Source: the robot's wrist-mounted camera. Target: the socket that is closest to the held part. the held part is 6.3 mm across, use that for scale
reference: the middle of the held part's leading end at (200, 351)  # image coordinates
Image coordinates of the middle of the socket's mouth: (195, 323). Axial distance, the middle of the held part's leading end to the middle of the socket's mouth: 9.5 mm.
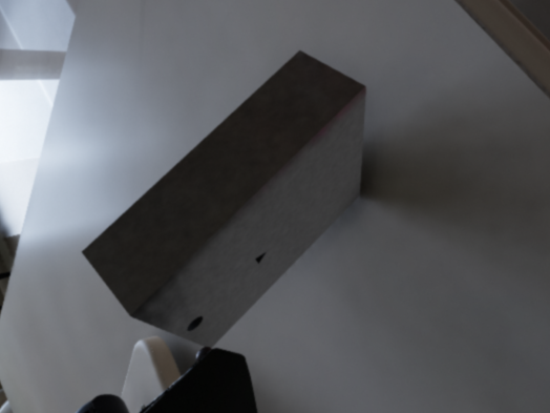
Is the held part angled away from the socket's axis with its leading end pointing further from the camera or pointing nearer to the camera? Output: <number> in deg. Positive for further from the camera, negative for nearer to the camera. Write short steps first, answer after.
Leading end at (200, 351)
10 mm back along its center line: (220, 374)
If it were straight, that would be at (219, 374)
The difference has a component of 1.0 px further from the camera
At about 0.75 px/mm, that's 1.0 / 0.75 = 1.3 mm
Its tail end leans asin(1.3 / 10) = 7° that way, so its leading end points nearer to the camera
Answer: -7

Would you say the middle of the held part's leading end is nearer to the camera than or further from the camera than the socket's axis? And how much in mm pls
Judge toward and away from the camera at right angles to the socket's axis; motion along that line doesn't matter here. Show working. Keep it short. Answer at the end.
Leading end at (200, 351), socket at (195, 323)
Gap along the axis ≈ 9.5 mm
Pushed straight in, it lands at (183, 330)
Its miss has a component of 2.5 px nearer to the camera
Scale that way ≈ 1.03 px/mm
Offset = 2.5 / 1.03 = 2.4 mm
Answer: nearer, 2.4 mm
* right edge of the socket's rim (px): (202, 317)
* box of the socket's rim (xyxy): [187, 316, 202, 331]
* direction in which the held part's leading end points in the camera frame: [-0.68, -0.64, 0.34]
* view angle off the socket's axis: 69°
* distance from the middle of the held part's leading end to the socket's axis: 5.1 mm
